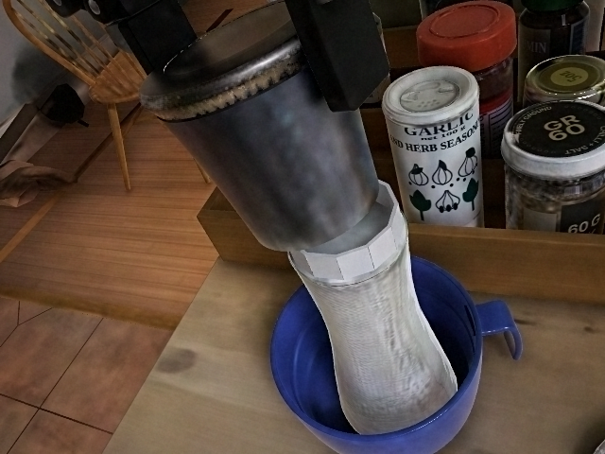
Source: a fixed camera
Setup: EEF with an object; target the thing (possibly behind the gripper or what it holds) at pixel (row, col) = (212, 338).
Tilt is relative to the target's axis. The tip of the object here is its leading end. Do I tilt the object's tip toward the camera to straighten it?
No.

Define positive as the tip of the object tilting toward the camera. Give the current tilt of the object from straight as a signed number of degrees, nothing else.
8.9

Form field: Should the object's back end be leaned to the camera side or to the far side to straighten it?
The back end should be leaned 8.9° to the camera side.

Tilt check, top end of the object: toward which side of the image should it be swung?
Right

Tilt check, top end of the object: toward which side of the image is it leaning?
Left

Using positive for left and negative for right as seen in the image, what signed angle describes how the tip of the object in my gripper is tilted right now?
-5.0°

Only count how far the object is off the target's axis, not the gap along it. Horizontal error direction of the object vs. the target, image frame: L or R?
L

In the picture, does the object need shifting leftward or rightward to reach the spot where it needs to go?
It needs shifting rightward.

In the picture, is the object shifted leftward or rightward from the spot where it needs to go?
It's shifted leftward.
